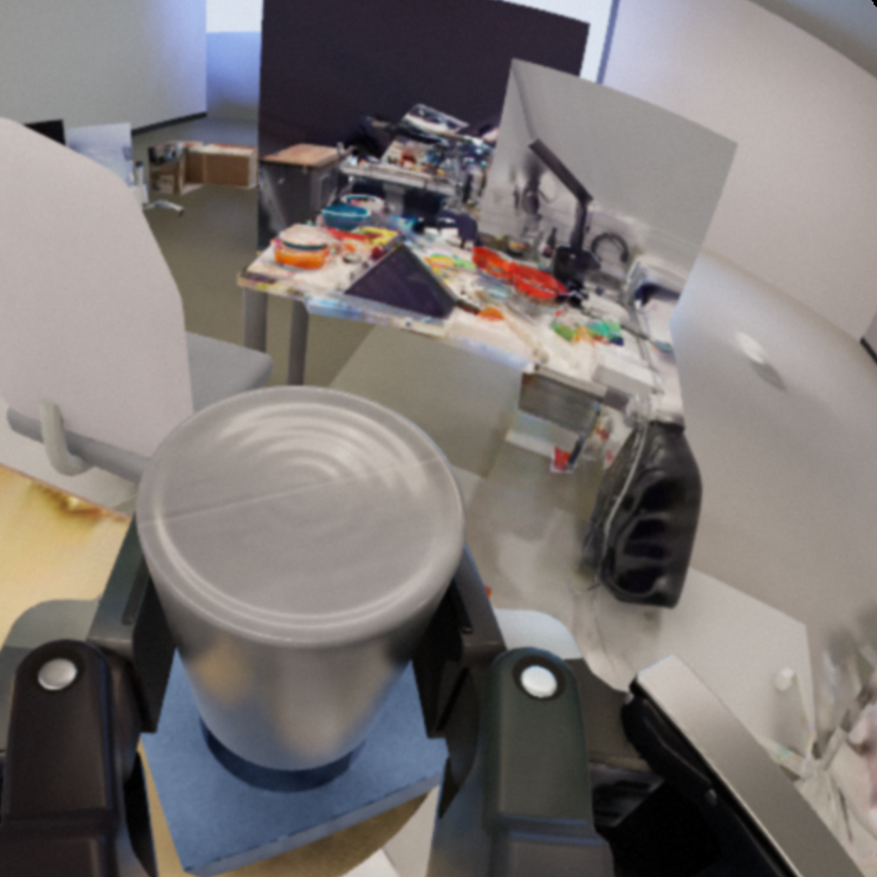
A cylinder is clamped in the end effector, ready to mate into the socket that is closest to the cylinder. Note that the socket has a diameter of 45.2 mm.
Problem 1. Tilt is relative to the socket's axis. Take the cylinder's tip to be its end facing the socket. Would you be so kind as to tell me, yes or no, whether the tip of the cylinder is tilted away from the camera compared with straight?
Yes
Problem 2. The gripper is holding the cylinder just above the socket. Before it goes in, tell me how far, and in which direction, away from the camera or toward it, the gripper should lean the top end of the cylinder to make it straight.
2 degrees, away from the camera
